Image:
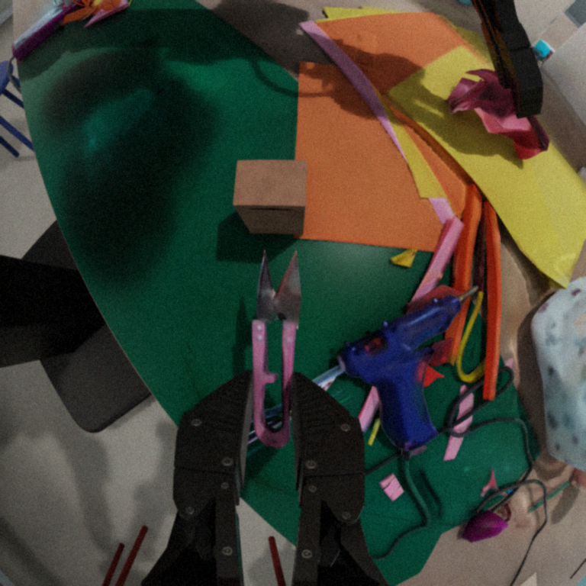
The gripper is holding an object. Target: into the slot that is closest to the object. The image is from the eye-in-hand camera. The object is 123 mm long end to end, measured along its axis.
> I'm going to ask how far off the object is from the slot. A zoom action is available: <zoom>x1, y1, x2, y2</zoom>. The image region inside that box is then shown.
<zoom>160, 170, 400, 410</zoom>
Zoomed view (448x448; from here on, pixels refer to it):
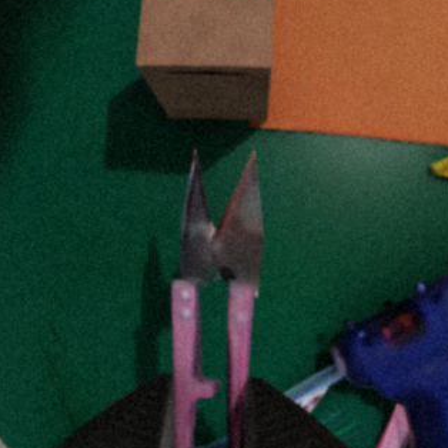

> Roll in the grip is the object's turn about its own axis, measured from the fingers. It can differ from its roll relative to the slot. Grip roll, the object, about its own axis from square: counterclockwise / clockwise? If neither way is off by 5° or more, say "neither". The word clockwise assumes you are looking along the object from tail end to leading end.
Counterclockwise
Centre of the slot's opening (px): [207, 72]
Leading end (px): [224, 148]
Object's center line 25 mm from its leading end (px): [221, 226]
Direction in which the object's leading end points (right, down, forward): [0.03, -1.00, 0.05]
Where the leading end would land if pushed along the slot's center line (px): [227, 72]
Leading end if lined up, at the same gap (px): [203, 148]
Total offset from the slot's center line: 6.8 mm
